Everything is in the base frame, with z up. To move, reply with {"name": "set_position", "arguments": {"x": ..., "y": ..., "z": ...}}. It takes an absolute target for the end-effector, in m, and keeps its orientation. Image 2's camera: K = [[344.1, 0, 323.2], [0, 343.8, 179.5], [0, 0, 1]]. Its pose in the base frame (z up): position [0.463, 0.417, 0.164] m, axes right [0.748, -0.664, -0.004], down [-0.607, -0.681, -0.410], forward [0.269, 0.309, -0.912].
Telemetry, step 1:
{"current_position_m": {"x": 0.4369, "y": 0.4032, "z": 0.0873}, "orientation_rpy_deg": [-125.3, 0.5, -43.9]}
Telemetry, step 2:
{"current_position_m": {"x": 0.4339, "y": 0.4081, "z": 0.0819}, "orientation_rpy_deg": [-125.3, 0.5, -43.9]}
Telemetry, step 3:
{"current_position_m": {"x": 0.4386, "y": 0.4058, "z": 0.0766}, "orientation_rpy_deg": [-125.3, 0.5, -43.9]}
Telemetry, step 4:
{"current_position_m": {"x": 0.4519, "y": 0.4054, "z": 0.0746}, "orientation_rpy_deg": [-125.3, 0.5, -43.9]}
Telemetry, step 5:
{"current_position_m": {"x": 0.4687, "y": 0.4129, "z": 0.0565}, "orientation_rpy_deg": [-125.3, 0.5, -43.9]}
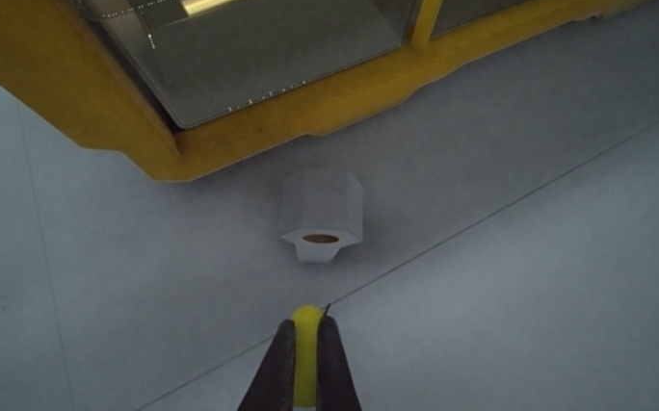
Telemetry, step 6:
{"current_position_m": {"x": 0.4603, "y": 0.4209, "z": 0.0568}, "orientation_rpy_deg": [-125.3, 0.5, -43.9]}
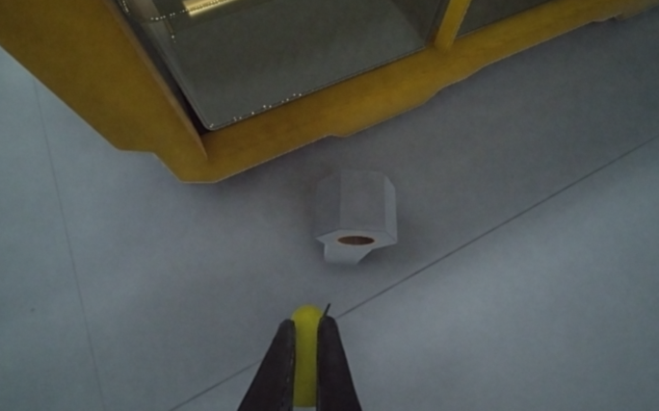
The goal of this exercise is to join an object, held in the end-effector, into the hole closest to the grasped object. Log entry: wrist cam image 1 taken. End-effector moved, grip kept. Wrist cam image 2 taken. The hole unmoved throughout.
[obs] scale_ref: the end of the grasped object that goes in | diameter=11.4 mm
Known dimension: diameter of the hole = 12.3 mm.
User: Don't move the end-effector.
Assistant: {"name": "set_position", "arguments": {"x": 0.4603, "y": 0.4209, "z": 0.0568}}
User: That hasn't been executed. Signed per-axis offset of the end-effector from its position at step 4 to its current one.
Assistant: {"x": 0.0084, "y": 0.0155, "z": -0.0178}
